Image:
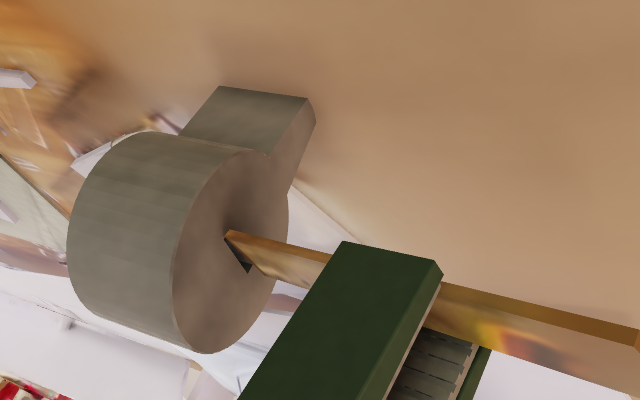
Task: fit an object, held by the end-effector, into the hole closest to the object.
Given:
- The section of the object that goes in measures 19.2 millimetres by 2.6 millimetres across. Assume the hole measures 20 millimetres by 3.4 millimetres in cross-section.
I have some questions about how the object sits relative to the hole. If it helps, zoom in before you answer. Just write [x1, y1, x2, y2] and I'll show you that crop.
[150, 120, 380, 350]
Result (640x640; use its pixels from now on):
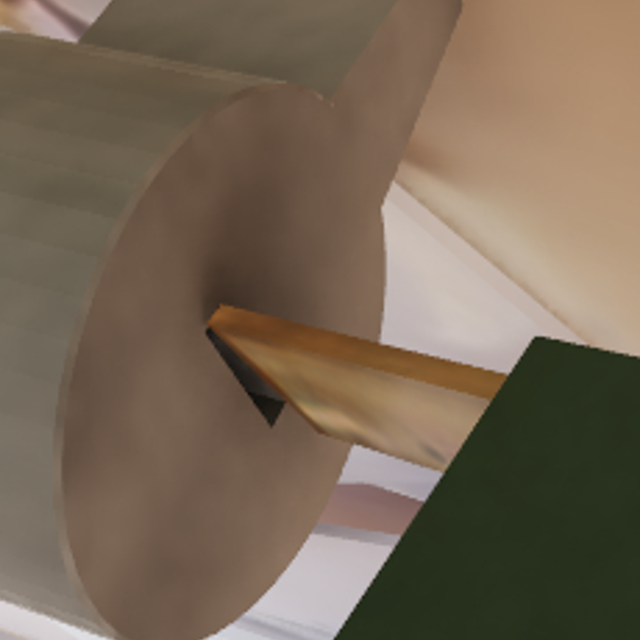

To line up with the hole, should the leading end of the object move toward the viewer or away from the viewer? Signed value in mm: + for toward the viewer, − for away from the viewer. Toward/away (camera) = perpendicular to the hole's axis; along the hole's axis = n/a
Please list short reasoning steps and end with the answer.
Leading end at x=267, y=369, hole at x=247, y=369
Gap along the axis ≈ 4.5 mm
Pushed straight in, it lands at x=230, y=359
Its miss has a component of 19.1 px toward the viewer
Scale that way ≈ 4.99 px/mm
Offset = 19.1 / 4.99 = 3.8 mm
So: -3.8

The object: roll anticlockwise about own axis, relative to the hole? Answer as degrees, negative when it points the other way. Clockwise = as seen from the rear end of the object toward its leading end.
-1

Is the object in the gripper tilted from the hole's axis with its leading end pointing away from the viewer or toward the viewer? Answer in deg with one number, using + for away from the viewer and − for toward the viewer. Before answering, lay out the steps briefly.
If it were straight, the object would be seen about 60° from end-on
It's seen about 41° from end-on
Its rear end leans 60 - 41 = 19° toward the viewer, so its leading end points away from the viewer
So: 19

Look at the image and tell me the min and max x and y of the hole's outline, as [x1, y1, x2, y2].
[204, 304, 285, 428]

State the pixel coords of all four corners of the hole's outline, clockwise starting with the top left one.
x=220, y=304, x=285, y=401, x=271, y=428, x=204, y=332

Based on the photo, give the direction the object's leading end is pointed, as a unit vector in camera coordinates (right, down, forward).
[-0.72, -0.12, 0.69]

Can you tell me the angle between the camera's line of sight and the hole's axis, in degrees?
60°

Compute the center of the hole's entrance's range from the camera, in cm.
17.7 cm
